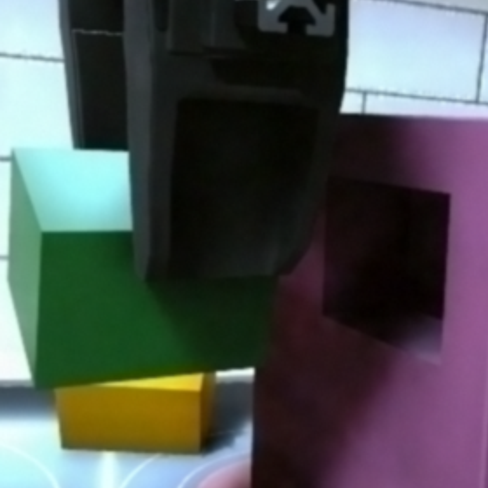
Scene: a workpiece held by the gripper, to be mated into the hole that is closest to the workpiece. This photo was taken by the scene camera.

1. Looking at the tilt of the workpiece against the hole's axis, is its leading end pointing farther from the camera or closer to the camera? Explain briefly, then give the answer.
If it were straight, the workpiece would be seen about 67° from end-on
It's seen about 70° from end-on
Its back end leans 70 - 67 = 3° farther from the camera, so its leading end points closer to the camera
Answer: closer
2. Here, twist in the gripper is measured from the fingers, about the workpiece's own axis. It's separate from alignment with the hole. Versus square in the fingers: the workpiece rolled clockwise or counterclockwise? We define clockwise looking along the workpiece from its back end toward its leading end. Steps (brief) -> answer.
Across its leading end, its midline runs from [230, 315] to [247, 188]
Square in the fingers, that would run from [234, 320] to [243, 185]
So it's rolled about 10° clockwise
Answer: clockwise
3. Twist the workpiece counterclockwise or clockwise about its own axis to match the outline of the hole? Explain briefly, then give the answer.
Across its leading end, its midline runs from [230, 315] to [247, 188]
Matched to the hole, that would run from [236, 322] to [240, 184]
So it's rolled about 15° clockwise
Answer: counterclockwise
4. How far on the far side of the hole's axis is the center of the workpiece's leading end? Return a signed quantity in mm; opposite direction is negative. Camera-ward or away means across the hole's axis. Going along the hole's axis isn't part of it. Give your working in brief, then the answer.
Leading end at [238, 253], hole at [378, 261]
Gap along the axis ≈ 24.9 mm
Pushed straight in, it lands at [353, 248]
Its miss has a component of 24.6 px farther from the camera
Scale that way ≈ 2.66 px/mm
Offset = 24.6 / 2.66 = 9.2 mm
Answer: 9.2
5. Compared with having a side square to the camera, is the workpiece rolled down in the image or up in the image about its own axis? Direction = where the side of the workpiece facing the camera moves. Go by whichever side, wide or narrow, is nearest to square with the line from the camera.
down
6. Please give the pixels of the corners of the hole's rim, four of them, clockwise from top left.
[327, 174], [450, 193], [440, 366], [322, 315]
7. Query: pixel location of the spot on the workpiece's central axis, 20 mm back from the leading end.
[127, 256]
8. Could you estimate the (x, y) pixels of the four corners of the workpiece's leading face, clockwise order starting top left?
[215, 154], [286, 229], [264, 367], [201, 273]
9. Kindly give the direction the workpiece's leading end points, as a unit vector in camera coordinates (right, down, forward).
[0.85, -0.01, 0.53]
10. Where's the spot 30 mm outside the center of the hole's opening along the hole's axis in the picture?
[233, 270]
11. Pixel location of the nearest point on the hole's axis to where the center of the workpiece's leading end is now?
[260, 268]
